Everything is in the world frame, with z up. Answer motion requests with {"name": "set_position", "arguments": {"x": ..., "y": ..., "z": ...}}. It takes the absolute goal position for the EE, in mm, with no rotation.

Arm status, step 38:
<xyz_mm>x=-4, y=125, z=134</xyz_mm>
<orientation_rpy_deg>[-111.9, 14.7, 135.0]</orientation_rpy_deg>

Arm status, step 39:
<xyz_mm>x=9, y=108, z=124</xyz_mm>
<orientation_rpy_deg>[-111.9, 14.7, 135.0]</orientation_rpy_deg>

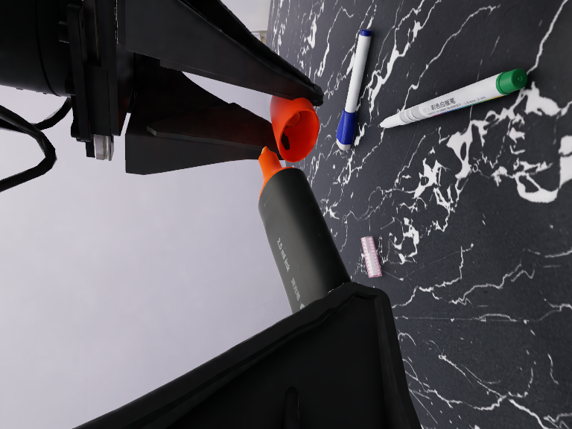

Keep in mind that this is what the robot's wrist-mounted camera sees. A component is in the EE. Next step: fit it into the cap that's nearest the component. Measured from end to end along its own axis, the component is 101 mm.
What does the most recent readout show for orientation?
[-111.9, 14.7, 135.0]

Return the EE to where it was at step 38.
{"name": "set_position", "arguments": {"x": -4, "y": 125, "z": 134}}
